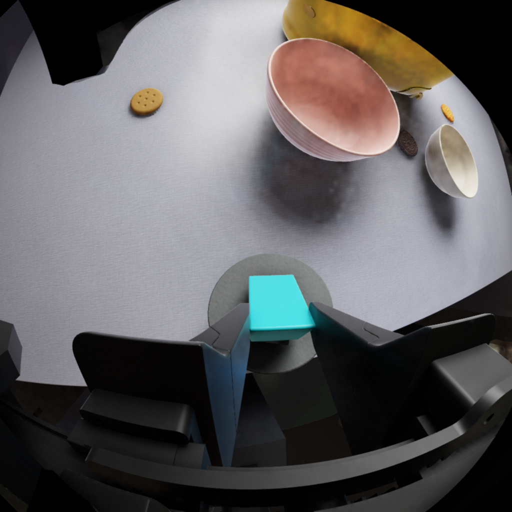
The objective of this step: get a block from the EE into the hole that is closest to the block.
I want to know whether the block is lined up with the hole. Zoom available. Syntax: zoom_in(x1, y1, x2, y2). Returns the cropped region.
zoom_in(210, 230, 350, 370)
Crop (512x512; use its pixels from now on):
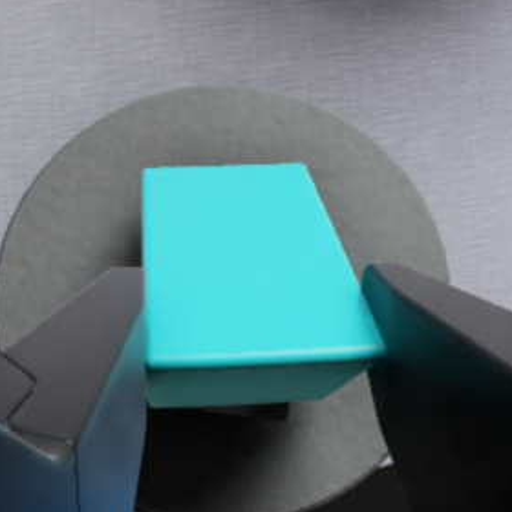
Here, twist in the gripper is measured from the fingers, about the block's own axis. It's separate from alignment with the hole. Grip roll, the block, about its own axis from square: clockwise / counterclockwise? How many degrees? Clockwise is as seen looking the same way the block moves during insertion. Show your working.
Across its leading end, its midline runs from (144, 285) to (315, 279)
Square in the fingers, that would run from (144, 284) to (316, 280)
So it's rolled about 1° counterclockwise
Final answer: Counterclockwise, 1°
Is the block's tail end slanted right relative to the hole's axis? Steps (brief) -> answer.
Leading end at (230, 283)
30 mm back along its center line: (247, 223)
If it were straight, that would be at (228, 226)
The difference has a component of 19.0 px right
At about 7.52 px/mm, that's 19.0 / 7.52 = 2.5 mm
Its tail end leans asin(2.5 / 30) = 5° that way, so its leading end points left
Final answer: Yes
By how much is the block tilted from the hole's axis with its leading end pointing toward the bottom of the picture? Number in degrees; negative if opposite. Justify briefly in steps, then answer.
Leading end at (230, 283)
30 mm back along its center line: (247, 223)
If it were straight, that would be at (228, 226)
The difference has a component of 2.3 px toward the top of the picture
At about 7.12 px/mm, that's 2.3 / 7.12 = 0.3 mm
Its tail end leans asin(0.3 / 30) = 1° that way, so its leading end points toward the bottom of the picture
Final answer: 1
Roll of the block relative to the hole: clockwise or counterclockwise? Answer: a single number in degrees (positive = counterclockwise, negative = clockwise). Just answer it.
12
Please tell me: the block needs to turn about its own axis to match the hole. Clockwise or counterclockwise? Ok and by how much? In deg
Clockwise, 12°
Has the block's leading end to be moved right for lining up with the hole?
No
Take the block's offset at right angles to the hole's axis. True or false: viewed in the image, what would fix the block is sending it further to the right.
False
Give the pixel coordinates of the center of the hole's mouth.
(220, 292)
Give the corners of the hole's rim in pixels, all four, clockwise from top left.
(158, 171), (316, 191), (287, 422), (116, 396)
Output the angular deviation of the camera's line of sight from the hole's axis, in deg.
14°
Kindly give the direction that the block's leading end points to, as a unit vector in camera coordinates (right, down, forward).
[-0.01, 0.46, 0.89]
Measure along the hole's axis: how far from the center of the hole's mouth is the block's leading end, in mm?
Can't tell exactly when looking along the axis: roughly 0 to 12 mm. A side view would help.
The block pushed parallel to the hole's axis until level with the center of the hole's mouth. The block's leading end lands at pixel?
(231, 295)
